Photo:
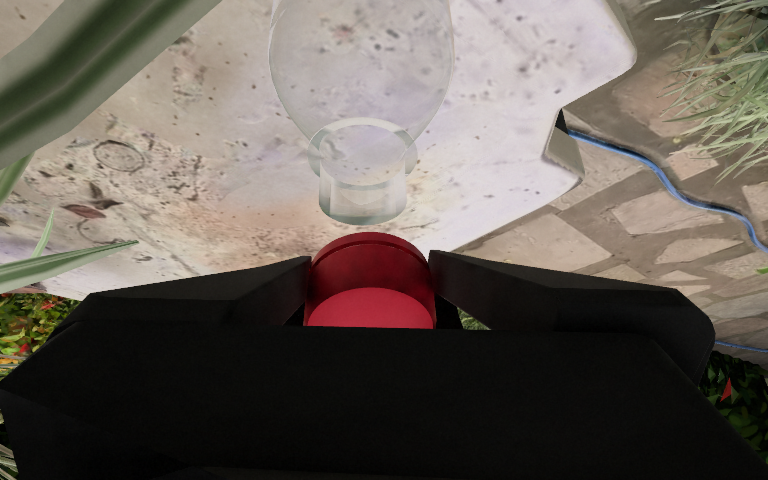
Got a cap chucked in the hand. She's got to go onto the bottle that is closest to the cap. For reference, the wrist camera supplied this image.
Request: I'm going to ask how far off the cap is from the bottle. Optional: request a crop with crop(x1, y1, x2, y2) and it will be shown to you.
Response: crop(200, 100, 490, 390)
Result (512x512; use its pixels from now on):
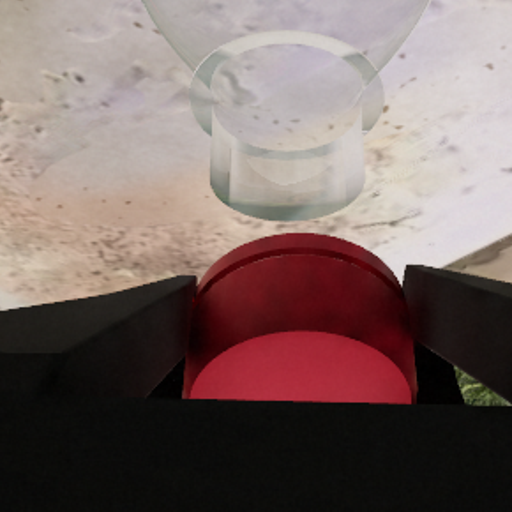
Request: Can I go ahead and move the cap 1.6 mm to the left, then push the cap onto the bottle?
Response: No. Tilt the cap's tail end 20 degrees further from the camera, pivoting on its leading end. Then make that move, and slide it straight on.
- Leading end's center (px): (299,315)
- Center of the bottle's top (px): (287,181)
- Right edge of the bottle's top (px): (366,181)
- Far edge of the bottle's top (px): (288,222)
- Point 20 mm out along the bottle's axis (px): (288,292)
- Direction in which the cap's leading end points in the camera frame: [-0.03, -0.64, 0.76]
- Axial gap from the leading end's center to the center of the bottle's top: 23.8 mm
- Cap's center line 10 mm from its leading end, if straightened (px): (300,379)
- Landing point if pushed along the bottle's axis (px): (297,181)
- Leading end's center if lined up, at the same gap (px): (288,315)
